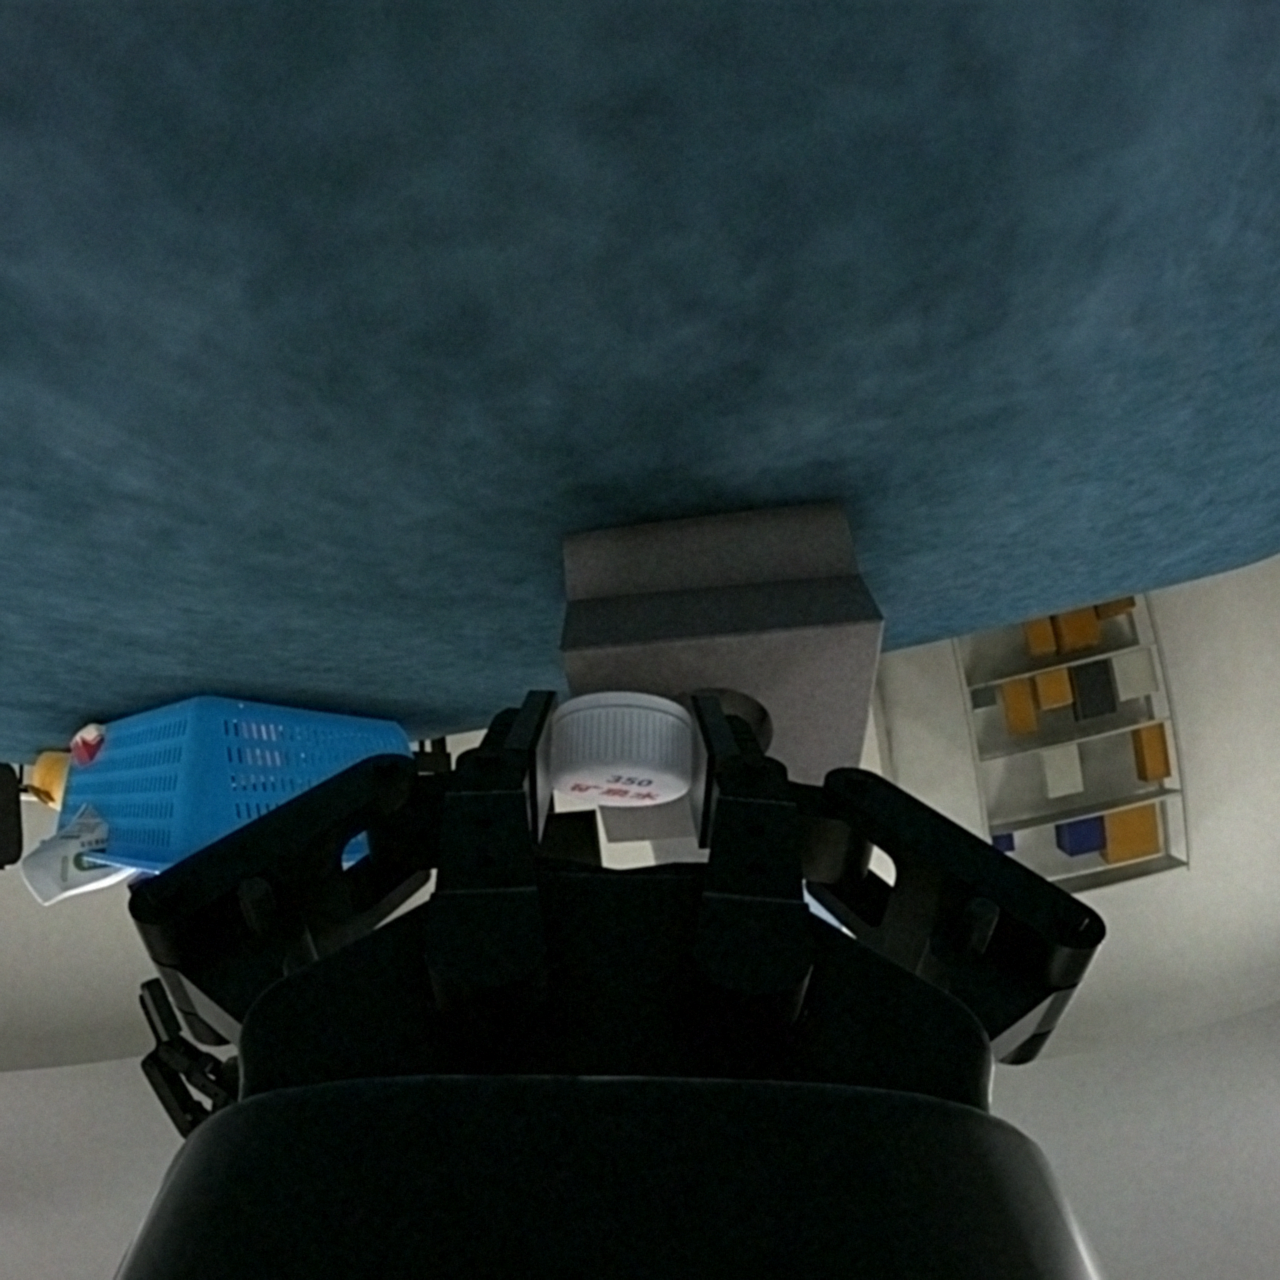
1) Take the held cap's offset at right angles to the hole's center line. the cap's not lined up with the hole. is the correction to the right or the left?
to the right

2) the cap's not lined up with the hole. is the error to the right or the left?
to the left

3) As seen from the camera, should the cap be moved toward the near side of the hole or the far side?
far

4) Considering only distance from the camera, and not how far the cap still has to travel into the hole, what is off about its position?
It is too close to the camera

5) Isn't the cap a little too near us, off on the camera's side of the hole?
Yes

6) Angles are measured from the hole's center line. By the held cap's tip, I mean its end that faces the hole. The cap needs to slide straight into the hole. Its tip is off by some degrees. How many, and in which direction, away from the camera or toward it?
23 degrees, toward the camera.

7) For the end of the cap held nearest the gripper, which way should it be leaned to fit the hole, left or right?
right

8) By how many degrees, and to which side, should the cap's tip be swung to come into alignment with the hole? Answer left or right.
3 degrees, left

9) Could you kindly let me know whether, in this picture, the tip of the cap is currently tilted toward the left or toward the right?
The tip is tilted toward the right.
